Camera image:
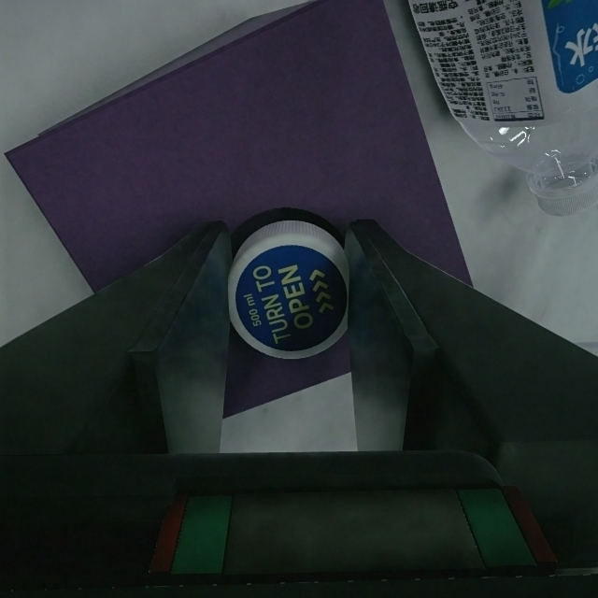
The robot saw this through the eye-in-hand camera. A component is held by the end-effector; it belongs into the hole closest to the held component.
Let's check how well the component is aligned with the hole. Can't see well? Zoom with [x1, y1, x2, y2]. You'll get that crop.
[180, 140, 430, 390]
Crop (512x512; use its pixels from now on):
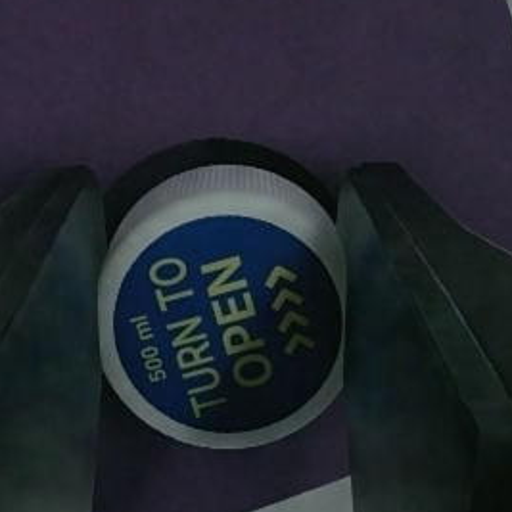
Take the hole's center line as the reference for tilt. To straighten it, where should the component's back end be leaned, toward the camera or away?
It should be leaned away from the camera.
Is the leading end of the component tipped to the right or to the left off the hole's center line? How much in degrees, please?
Left, 0.1°
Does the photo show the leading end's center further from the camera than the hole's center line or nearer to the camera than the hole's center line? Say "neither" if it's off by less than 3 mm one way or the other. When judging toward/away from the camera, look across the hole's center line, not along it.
neither
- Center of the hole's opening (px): (218, 273)
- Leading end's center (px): (227, 287)
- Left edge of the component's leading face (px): (103, 285)
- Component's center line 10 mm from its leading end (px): (227, 311)
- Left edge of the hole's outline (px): (80, 271)
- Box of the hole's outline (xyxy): [81, 139, 354, 394]
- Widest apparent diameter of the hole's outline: 274 px
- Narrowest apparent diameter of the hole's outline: 254 px
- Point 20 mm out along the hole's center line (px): (216, 341)
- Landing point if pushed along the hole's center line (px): (227, 275)
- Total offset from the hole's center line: 1.2 mm
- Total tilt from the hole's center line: 6.4°
